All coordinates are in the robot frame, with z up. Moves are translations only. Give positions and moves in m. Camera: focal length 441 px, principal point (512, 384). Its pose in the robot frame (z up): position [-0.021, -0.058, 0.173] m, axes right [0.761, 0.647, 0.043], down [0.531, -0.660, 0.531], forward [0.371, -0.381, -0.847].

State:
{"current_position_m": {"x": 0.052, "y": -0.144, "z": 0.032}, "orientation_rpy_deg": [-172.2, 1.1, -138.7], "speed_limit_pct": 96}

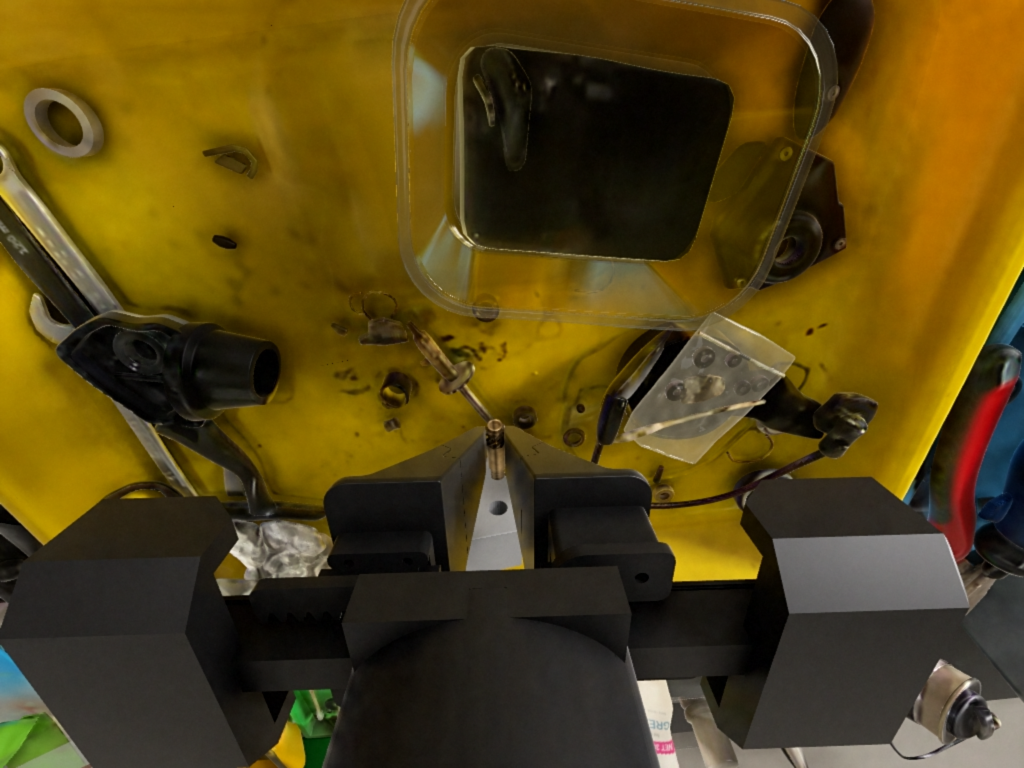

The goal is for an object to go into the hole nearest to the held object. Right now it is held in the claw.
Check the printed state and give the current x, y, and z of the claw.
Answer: {"x": 0.052, "y": -0.144, "z": 0.032}
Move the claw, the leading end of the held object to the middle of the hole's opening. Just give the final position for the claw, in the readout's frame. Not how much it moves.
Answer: {"x": 0.060, "y": -0.154, "z": 0.040}
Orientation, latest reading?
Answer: [-172.2, 1.1, -138.7]
